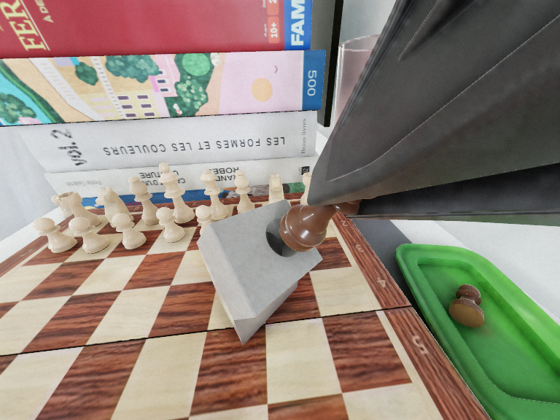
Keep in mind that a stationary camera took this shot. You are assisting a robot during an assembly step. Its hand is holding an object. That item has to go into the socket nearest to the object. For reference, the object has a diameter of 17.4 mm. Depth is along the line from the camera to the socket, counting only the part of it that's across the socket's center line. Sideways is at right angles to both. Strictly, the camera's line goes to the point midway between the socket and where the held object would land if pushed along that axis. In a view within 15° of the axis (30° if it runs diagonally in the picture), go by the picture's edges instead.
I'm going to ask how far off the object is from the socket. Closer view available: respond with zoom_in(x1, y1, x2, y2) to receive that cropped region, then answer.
zoom_in(240, 190, 370, 320)
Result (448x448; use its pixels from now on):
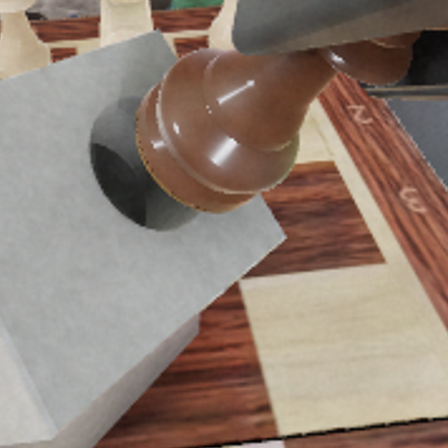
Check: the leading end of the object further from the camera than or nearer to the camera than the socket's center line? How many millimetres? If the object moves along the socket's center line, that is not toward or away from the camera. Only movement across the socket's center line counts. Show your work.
Leading end at (199, 143), socket at (151, 160)
Gap along the axis ≈ 10.5 mm
Pushed straight in, it lands at (151, 174)
Its miss has a component of 8.1 px nearer to the camera
Scale that way ≈ 5.77 px/mm
Offset = 8.1 / 5.77 = 1.4 mm
Answer: 1.4 mm nearer
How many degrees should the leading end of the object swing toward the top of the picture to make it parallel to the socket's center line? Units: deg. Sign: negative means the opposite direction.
+5
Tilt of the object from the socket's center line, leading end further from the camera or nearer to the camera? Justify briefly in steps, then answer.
Leading end at (199, 143)
10 mm back along its center line: (248, 103)
If it were straight, that would be at (256, 107)
The difference has a component of 3.7 px nearer to the camera
At about 5.85 px/mm, that's 3.7 / 5.85 = 0.6 mm
Its tail end leans asin(0.6 / 10) = 3° that way, so its leading end points further from the camera
Answer: further
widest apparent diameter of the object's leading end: 148 px
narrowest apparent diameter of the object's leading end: 108 px
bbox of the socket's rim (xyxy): [89, 96, 208, 230]
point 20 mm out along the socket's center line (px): (251, 93)
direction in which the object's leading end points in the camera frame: [-0.44, 0.52, 0.73]
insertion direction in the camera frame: [-0.53, 0.47, 0.70]
